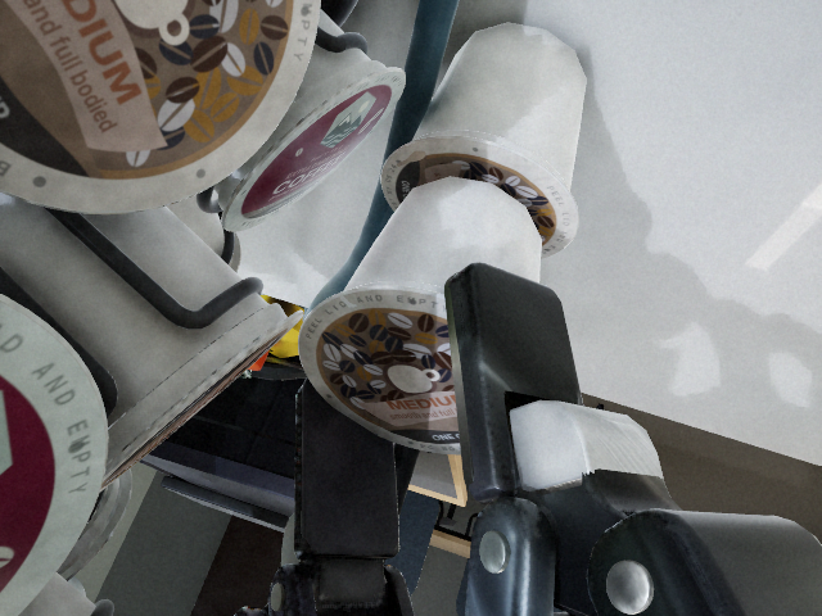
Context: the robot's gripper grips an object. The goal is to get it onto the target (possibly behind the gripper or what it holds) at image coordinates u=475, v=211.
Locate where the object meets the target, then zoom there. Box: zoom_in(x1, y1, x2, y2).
zoom_in(330, 110, 750, 530)
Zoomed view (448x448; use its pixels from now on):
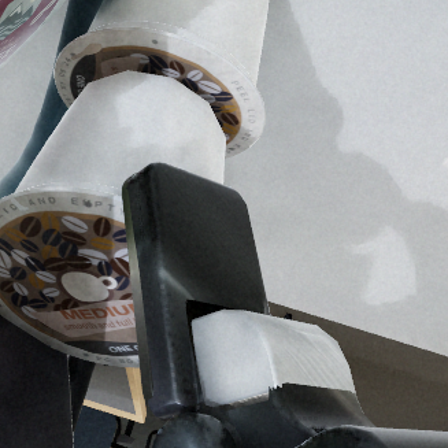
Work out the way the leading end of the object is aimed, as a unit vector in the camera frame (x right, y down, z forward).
[0.26, -0.70, 0.67]
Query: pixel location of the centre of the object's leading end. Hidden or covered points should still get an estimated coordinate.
(144, 137)
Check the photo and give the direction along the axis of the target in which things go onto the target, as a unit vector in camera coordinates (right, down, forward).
[0.31, -0.87, 0.39]
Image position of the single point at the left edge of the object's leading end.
(68, 113)
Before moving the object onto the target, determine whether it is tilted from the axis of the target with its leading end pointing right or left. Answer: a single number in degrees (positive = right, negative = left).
0
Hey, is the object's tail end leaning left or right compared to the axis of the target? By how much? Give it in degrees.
0°
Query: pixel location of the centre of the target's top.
(154, 107)
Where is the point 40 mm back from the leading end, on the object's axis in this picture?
(100, 270)
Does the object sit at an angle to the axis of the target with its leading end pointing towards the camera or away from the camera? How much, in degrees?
away, 19°
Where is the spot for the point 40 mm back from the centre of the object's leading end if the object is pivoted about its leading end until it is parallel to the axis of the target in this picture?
(91, 298)
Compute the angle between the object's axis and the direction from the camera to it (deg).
41°
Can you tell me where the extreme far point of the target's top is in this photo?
(138, 157)
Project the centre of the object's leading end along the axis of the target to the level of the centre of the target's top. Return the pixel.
(154, 107)
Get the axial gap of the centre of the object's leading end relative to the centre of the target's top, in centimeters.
0.8 cm
